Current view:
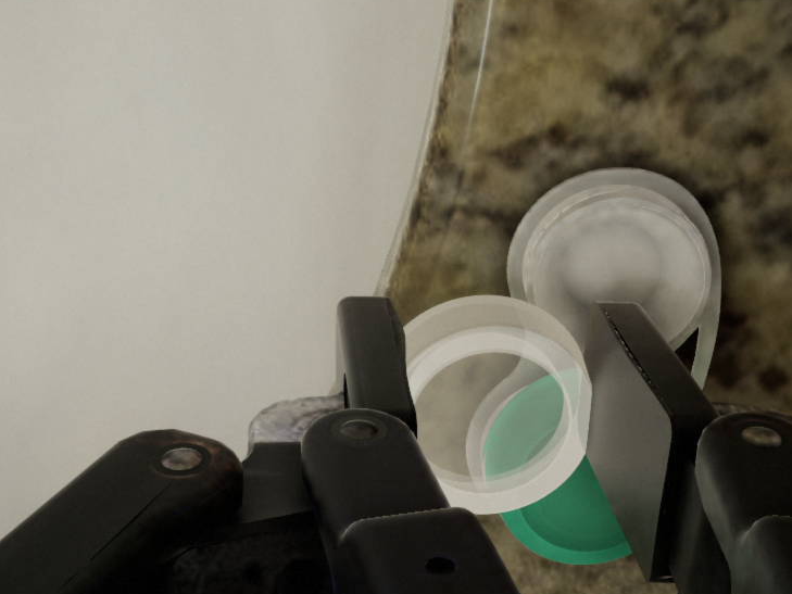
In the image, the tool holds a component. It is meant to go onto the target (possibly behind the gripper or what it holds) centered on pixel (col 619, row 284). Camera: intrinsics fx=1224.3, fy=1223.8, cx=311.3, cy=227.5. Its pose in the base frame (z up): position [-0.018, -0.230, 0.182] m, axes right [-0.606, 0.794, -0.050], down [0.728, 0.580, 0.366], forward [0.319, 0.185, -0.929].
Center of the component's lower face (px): (479, 394)
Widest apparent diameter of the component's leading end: 219 px
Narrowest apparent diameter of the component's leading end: 192 px
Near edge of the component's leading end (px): (449, 299)
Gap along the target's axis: 8.8 mm
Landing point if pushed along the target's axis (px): (474, 366)
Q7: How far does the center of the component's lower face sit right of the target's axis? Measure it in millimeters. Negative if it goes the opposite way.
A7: -23.9
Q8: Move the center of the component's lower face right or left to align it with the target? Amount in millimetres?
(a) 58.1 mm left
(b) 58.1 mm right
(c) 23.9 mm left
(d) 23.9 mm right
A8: d
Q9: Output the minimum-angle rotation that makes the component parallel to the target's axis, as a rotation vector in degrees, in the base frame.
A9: [3, 4, 0]
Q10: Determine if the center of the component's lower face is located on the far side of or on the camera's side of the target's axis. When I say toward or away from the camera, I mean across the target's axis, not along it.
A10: Far side
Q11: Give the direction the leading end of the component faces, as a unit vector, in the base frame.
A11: [0.07, -0.05, -1.00]
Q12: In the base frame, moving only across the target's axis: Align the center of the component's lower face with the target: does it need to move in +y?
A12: Yes
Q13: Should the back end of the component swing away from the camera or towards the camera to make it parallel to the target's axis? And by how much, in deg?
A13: 0°
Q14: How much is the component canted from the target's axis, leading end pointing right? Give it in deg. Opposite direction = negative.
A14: -5
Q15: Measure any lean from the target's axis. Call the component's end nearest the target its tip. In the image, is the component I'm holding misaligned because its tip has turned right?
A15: No
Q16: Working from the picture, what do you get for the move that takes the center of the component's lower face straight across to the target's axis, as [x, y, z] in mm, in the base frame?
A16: [-23.7, 7.6, 0.0]
